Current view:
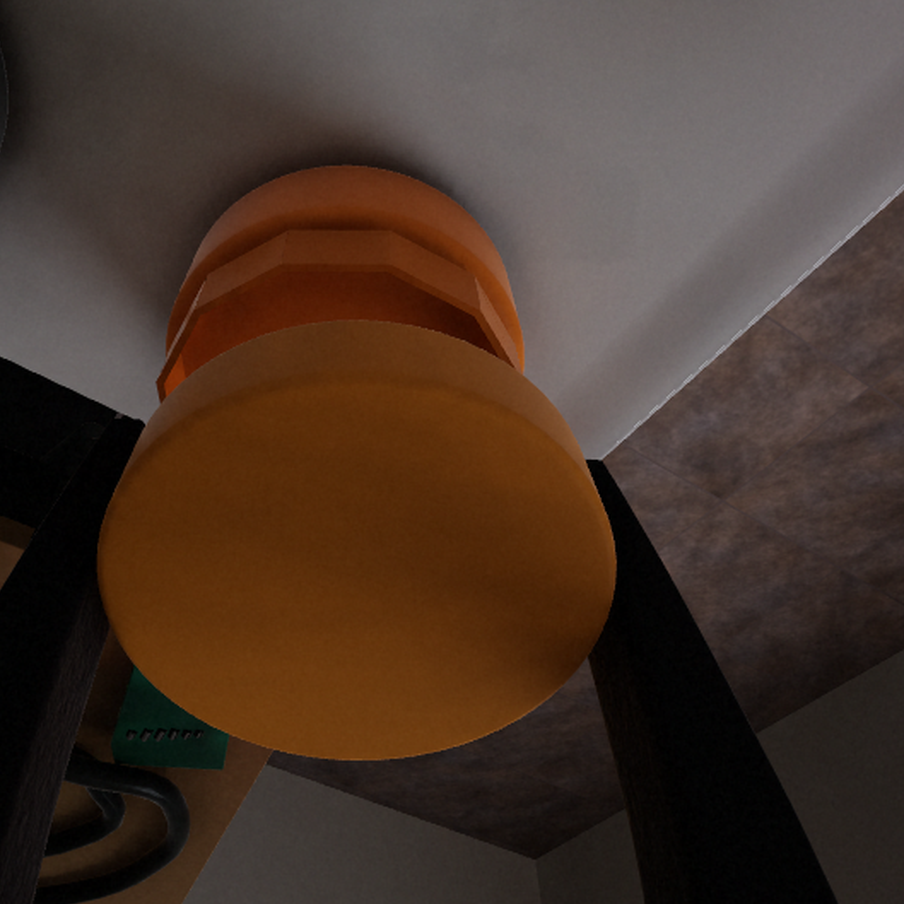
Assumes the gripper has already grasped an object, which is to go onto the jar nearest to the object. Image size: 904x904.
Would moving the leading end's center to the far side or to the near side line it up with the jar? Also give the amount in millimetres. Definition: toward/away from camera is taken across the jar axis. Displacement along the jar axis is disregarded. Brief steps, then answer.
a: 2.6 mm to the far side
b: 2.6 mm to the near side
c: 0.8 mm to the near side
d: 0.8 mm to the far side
Leading end at x=358, y=522, jar at x=340, y=422
Gap along the axis ≈ 21.4 mm
Pushed straight on, it lands at x=362, y=434
Its miss has a component of 10.9 px to the far side
Scale that way ≈ 4.19 px/mm
Offset = 10.9 / 4.19 = 2.6 mm
Answer: b
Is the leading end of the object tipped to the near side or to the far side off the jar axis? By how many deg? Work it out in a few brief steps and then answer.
Leading end at x=358, y=522
10 mm back along its center line: x=357, y=567
If it were straight, that would be at x=355, y=573
The difference has a component of 4.9 px to the near side
At about 4.44 px/mm, that's 4.9 / 4.44 = 1.1 mm
Its back end leans asin(1.1 / 10) = 6° that way, so its leading end points to the far side
Answer: 6° to the far side
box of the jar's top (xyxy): [158, 263, 525, 545]
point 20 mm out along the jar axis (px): x=333, y=503
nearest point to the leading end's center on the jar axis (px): x=332, y=509
